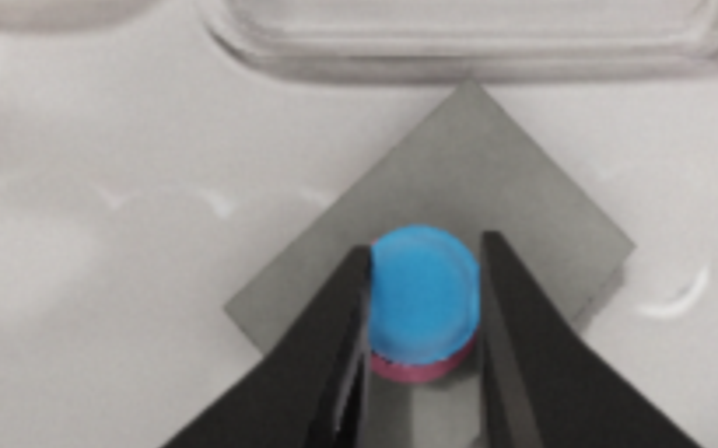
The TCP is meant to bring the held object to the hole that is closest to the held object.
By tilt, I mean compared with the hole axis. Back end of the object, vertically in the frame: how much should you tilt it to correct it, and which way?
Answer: 6.7°, down

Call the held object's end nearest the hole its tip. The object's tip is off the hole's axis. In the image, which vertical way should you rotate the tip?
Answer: Up

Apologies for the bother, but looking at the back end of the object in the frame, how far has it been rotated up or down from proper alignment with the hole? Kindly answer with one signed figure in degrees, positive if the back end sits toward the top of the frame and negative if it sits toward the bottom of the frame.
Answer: +6.7°
